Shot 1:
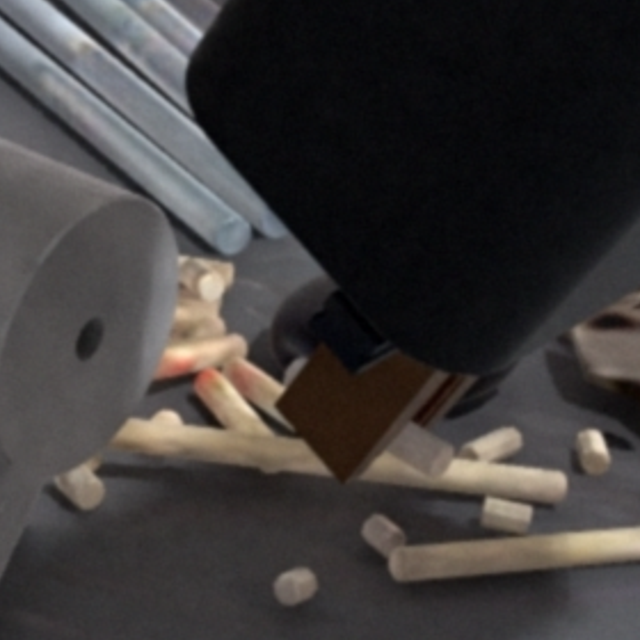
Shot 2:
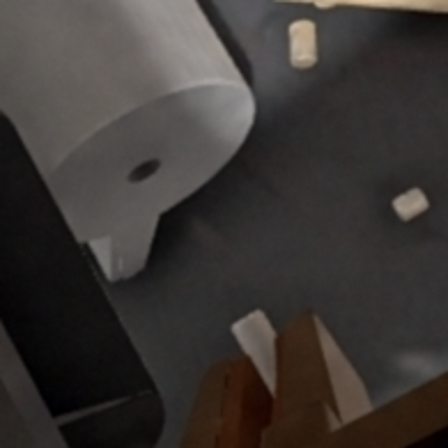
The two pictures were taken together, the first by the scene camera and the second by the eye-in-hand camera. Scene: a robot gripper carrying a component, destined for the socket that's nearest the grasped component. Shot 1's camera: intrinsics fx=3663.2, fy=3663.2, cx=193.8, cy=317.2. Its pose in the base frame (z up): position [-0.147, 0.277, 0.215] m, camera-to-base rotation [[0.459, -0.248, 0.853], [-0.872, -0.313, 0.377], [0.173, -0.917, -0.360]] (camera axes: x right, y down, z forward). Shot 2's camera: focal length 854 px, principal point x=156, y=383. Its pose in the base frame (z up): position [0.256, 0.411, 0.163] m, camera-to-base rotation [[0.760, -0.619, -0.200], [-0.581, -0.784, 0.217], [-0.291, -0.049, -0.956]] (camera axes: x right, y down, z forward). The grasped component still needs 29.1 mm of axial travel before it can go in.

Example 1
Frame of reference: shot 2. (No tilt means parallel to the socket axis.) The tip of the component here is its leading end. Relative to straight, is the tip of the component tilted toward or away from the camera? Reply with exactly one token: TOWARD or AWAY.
TOWARD
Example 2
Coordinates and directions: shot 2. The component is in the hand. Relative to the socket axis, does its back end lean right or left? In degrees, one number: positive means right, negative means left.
0
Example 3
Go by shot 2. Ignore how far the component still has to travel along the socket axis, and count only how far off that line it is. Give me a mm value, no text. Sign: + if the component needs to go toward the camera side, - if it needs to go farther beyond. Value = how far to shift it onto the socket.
-6
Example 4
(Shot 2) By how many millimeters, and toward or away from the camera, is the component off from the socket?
6 mm toward the camera.
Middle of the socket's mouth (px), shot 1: x=89, y=339
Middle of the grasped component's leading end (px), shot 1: x=293, y=373
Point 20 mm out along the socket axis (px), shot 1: x=214, y=394
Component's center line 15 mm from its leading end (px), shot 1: x=388, y=430
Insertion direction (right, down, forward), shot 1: [-0.80, -0.34, 0.49]
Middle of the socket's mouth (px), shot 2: x=144, y=171
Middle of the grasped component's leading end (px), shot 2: x=245, y=318
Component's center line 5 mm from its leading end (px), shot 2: x=264, y=349
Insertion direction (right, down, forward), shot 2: [-0.47, -0.86, 0.19]
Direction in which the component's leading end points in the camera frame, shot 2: [-0.50, -0.87, 0.06]
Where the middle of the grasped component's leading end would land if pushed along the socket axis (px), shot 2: x=148, y=148
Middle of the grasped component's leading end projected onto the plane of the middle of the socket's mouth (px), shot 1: x=110, y=293
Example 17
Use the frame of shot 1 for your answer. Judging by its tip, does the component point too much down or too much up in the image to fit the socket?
up
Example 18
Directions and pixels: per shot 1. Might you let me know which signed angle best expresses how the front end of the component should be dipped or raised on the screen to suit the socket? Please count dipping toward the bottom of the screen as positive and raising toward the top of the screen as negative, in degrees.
+7°
